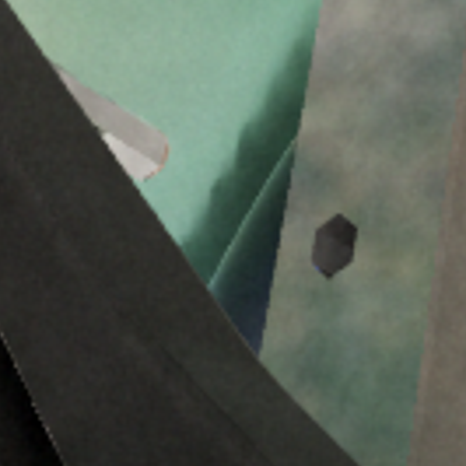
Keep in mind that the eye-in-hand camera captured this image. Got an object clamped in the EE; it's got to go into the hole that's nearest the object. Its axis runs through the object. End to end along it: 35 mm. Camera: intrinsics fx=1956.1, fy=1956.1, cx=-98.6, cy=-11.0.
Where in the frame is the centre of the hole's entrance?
(333, 245)
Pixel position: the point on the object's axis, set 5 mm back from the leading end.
(98, 122)
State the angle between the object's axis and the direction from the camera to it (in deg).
65 deg
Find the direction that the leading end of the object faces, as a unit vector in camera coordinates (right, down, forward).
[0.81, 0.51, 0.28]
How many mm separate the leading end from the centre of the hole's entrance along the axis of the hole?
17.3 mm
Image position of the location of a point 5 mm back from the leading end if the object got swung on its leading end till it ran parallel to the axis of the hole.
(99, 129)
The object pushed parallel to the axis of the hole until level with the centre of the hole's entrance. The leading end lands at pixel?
(351, 259)
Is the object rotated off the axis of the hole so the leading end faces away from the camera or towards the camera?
Towards
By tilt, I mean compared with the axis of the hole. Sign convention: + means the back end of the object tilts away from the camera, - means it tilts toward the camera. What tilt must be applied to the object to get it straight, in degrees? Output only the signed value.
-7
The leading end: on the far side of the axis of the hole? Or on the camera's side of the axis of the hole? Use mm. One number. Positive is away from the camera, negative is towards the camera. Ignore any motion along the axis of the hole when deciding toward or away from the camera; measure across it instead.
-2.4
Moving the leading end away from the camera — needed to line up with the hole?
Yes
